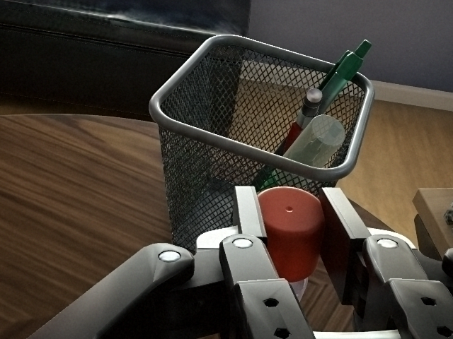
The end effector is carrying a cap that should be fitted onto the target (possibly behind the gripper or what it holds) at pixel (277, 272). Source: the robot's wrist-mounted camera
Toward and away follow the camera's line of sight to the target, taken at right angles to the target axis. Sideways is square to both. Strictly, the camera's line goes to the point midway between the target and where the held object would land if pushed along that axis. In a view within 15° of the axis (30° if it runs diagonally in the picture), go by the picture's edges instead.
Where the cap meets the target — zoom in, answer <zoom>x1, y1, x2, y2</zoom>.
<zoom>200, 150, 360, 310</zoom>
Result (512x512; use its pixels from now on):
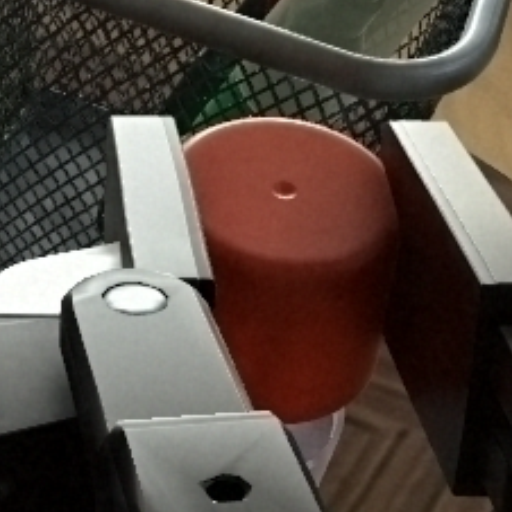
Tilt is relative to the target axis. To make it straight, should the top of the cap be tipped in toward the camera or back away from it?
It should be tipped 4 degrees in toward the camera.
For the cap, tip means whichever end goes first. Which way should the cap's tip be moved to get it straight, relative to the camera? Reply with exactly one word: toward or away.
away
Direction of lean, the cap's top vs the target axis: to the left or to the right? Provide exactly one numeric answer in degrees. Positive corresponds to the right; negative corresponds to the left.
-7
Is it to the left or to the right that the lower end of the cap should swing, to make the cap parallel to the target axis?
Left
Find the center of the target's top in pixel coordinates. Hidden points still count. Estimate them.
(246, 392)
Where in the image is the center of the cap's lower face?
(259, 334)
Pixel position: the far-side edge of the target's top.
(272, 320)
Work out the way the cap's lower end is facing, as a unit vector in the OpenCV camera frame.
[-0.05, 0.80, 0.60]
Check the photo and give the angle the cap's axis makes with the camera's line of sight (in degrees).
44
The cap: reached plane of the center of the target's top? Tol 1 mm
No
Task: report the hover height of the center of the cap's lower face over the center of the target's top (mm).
11
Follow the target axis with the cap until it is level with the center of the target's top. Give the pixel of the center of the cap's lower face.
(239, 392)
